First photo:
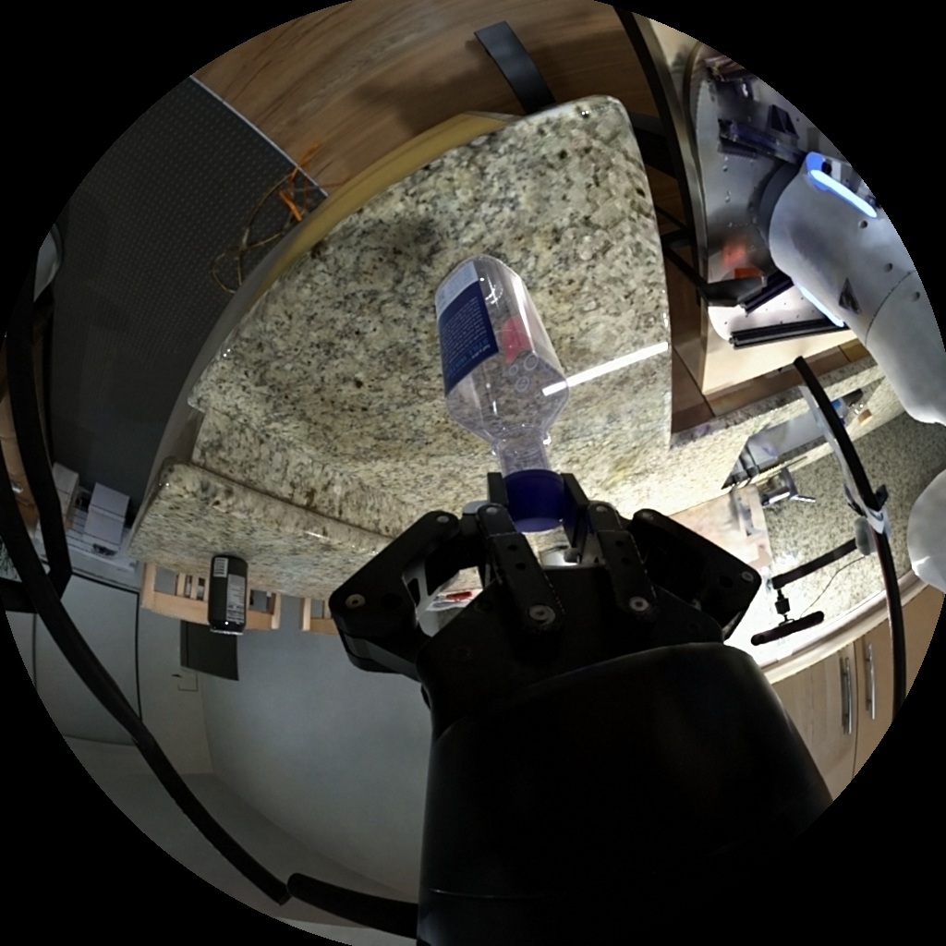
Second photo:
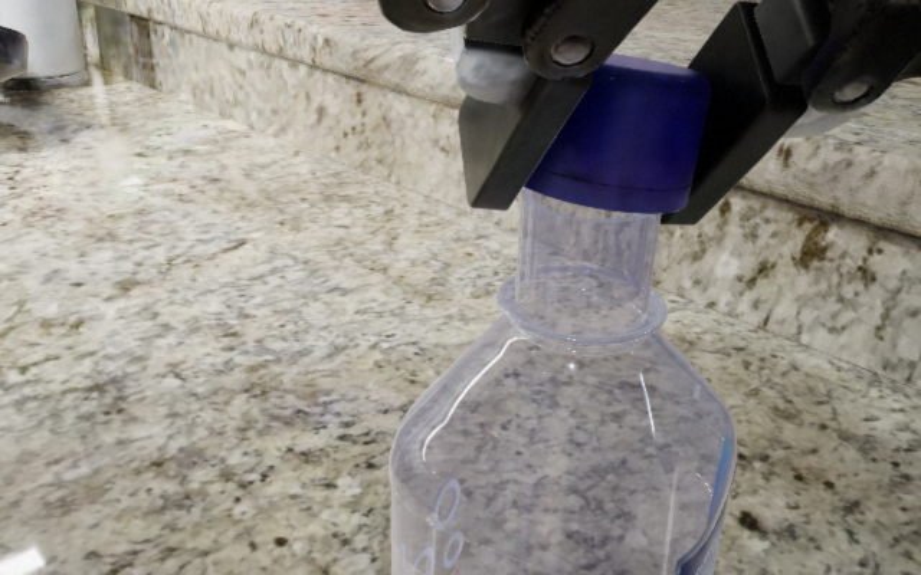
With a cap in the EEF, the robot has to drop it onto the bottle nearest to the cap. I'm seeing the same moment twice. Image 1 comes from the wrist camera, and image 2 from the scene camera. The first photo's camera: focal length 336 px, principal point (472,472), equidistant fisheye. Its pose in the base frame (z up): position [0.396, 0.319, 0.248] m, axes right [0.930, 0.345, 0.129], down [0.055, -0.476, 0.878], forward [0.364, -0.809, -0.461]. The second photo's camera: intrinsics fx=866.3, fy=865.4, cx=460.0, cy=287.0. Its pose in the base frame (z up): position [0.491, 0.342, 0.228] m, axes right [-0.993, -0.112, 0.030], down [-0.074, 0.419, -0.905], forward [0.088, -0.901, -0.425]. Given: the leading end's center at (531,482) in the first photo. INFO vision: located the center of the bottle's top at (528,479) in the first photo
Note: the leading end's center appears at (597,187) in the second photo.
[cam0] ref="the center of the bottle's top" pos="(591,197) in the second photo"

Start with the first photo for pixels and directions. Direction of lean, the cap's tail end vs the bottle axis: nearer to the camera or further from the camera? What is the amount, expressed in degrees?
1° further
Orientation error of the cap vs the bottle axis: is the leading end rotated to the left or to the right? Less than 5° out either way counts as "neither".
right
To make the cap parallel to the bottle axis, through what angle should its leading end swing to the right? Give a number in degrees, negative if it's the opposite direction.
-8
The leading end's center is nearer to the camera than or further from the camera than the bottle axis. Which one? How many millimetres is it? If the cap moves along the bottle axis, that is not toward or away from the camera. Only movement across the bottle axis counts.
2.5 mm nearer
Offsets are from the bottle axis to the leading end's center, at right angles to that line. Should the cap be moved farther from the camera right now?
Yes
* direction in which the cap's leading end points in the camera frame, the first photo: [0.00, -0.91, 0.42]
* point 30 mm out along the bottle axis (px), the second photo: (608,25)
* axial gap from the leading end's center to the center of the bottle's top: 2.8 mm
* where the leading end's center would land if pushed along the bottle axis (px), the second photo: (595,202)
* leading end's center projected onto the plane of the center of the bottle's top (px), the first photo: (530,477)
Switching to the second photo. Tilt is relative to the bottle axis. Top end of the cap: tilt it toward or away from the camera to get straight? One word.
toward
